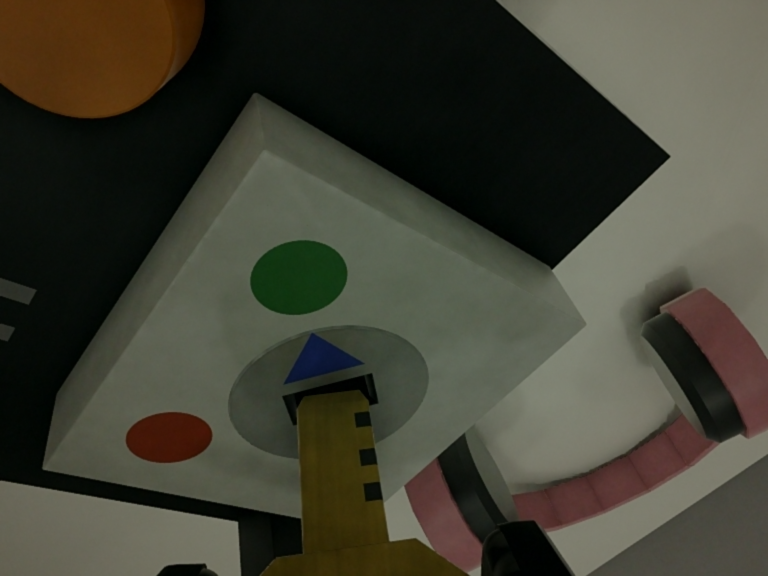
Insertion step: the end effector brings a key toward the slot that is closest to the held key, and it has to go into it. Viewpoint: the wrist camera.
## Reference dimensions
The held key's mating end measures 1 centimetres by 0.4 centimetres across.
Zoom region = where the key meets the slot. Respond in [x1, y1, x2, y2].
[180, 246, 510, 576]
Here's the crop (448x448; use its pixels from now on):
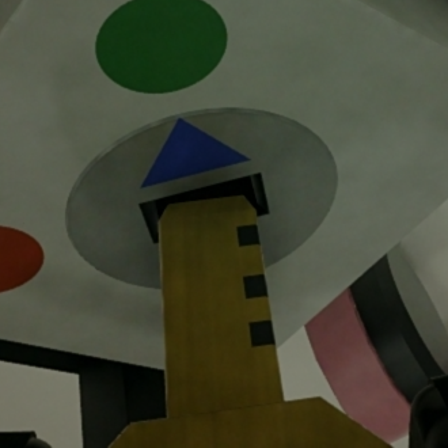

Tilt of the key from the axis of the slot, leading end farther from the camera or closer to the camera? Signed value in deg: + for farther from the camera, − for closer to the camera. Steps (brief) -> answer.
Leading end at (206, 204)
20 mm back along its center line: (223, 378)
If it were straight, that would be at (242, 376)
The difference has a component of 2.0 px closer to the camera
At about 5.58 px/mm, that's 2.0 / 5.58 = 0.4 mm
Its rear end leans asin(0.4 / 20) = 1° that way, so its leading end points farther from the camera
So: 1

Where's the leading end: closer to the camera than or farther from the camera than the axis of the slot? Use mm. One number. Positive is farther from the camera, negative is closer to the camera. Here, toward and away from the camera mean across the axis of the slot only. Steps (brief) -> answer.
Leading end at (206, 204), slot at (206, 208)
Gap along the axis ≈ 1.4 mm
Pushed straight in, it lands at (204, 193)
Its miss has a component of 15.1 px closer to the camera
Scale that way ≈ 5.87 px/mm
Offset = 15.1 / 5.87 = 2.6 mm
So: -2.6

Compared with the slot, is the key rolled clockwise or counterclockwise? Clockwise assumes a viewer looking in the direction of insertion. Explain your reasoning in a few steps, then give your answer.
Across its leading end, its midline runs from (163, 209) to (248, 199)
Matched to the slot, that would run from (164, 212) to (248, 196)
So it's rolled about 6° clockwise
So: clockwise

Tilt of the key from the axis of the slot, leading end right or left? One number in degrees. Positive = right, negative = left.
5

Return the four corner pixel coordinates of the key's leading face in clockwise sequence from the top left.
(162, 200), (247, 189), (249, 208), (165, 218)

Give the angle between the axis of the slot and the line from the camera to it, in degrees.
52 degrees

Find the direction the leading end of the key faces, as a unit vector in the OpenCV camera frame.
[-0.14, -0.65, 0.75]
